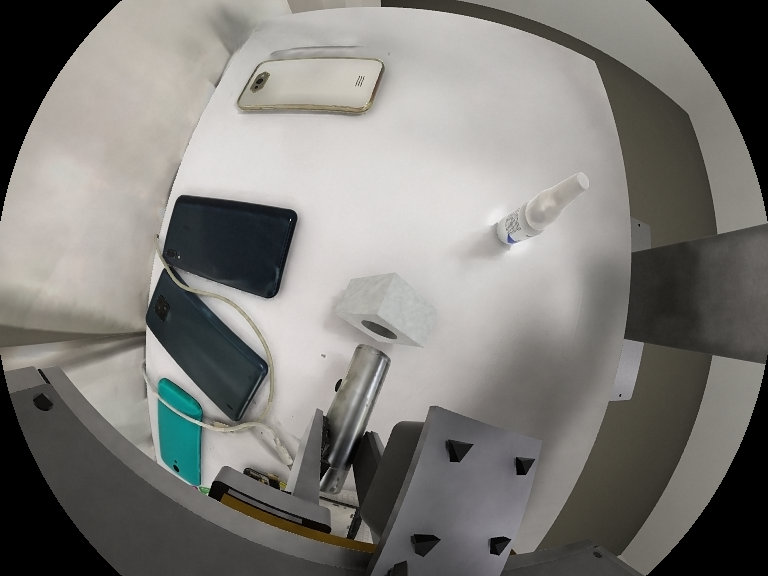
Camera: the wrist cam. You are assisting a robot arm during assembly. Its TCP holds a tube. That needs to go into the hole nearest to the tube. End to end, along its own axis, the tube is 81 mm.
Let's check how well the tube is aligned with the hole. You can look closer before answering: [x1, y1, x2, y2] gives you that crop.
[280, 270, 500, 490]
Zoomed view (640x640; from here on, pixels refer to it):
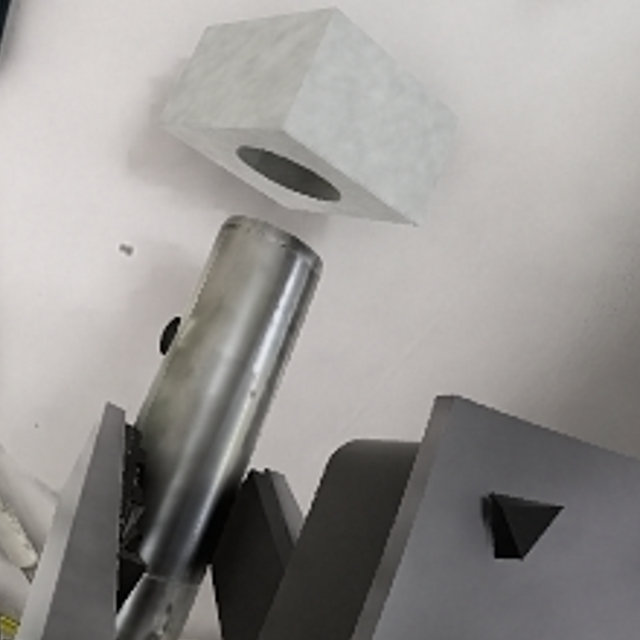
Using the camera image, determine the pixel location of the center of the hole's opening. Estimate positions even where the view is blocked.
(289, 175)
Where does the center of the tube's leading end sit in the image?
(275, 245)
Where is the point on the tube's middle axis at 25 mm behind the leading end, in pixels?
(225, 358)
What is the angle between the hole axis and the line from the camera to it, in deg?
76
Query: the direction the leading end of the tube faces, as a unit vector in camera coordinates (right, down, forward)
[0.36, -0.76, 0.54]
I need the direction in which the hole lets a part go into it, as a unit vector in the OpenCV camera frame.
[0.38, -0.84, 0.39]
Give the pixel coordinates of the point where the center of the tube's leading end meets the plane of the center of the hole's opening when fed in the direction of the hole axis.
(302, 181)
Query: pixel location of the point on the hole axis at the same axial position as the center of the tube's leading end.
(261, 239)
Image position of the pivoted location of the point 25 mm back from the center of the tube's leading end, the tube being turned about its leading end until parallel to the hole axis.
(224, 360)
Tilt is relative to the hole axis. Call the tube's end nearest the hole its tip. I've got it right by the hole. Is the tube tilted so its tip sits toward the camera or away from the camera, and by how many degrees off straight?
Tip away from the camera, 10°
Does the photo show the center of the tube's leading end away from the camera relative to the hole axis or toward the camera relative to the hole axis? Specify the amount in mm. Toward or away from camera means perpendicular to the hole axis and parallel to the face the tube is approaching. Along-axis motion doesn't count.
Hard to tell from this view: somewhere between 2.0 mm toward and 8.0 mm away. I'd look again from closer, or from another side.
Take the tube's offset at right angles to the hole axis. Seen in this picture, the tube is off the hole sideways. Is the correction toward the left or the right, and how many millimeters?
Toward the left, 3.0 mm
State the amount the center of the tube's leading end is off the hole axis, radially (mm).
3.0
